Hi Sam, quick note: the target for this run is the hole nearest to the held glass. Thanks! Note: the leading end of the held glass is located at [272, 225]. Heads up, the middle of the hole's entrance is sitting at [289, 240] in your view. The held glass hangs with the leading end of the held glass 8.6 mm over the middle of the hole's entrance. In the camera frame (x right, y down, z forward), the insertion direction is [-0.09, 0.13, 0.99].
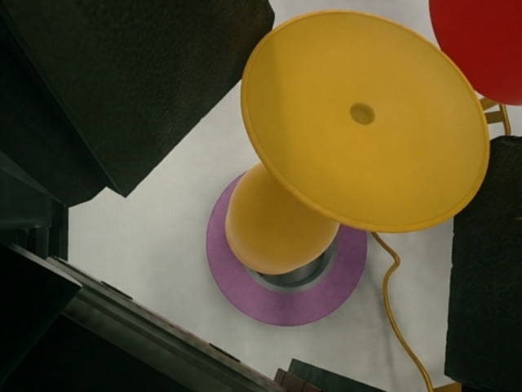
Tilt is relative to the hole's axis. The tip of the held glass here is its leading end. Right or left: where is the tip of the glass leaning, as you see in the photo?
left
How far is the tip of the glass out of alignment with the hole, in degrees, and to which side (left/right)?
2.2 degrees, left
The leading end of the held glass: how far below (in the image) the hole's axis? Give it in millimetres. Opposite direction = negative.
-13.1
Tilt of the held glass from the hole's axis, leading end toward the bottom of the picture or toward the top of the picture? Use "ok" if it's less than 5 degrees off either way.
Down
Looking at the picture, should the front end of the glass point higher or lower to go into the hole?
higher
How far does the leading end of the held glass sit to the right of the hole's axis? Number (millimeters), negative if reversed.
-16.3
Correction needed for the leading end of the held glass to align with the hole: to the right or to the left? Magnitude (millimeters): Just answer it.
Right, 16.3 mm
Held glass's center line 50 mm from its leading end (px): [284, 210]
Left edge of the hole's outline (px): [243, 240]
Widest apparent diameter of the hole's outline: 93 px
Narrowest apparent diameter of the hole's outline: 90 px
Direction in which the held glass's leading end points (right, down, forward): [-0.13, 0.32, 0.94]
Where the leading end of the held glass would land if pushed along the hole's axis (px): [271, 225]
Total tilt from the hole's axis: 11.3 degrees
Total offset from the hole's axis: 20.9 mm
